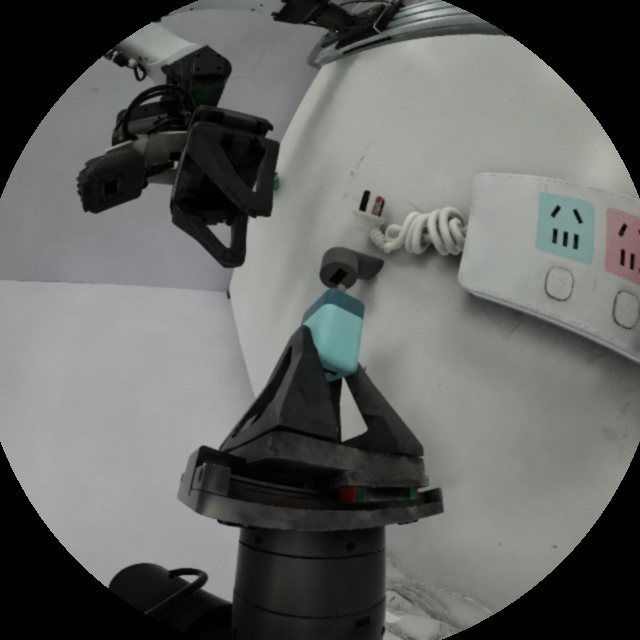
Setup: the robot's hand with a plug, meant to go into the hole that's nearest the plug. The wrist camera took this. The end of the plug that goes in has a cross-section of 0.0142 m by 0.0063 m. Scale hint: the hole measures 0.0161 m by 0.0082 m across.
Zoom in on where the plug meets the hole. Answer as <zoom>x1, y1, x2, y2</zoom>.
<zoom>270, 210, 410, 350</zoom>
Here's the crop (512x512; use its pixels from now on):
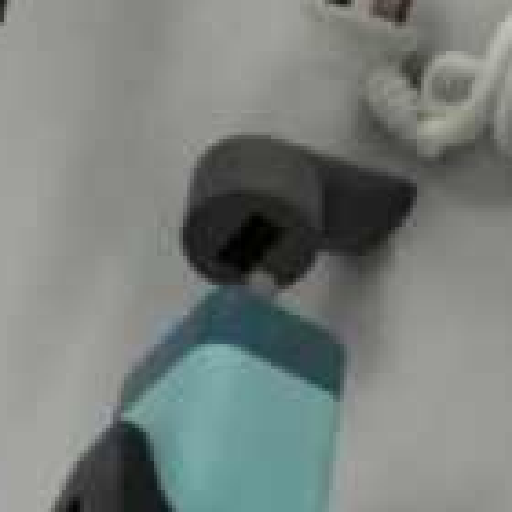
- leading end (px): [246, 291]
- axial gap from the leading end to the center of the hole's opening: 25.0 mm
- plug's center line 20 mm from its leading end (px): [227, 378]

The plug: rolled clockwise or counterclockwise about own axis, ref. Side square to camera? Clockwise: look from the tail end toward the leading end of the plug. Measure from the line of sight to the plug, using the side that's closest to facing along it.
clockwise
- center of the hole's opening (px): [249, 244]

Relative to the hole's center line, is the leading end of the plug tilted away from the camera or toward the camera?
toward

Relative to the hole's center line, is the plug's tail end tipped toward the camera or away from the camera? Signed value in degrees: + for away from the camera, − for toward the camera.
6
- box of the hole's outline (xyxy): [213, 212, 287, 274]
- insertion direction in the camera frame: [0.12, -0.78, 0.62]
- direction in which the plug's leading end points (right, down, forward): [0.20, -0.83, 0.52]
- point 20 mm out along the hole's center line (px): [243, 309]

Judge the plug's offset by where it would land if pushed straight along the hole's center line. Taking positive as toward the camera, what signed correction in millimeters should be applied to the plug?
-9.8 mm
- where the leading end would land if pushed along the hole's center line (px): [253, 209]

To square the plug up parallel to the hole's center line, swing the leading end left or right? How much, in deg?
5° left
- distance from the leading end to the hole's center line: 9.8 mm
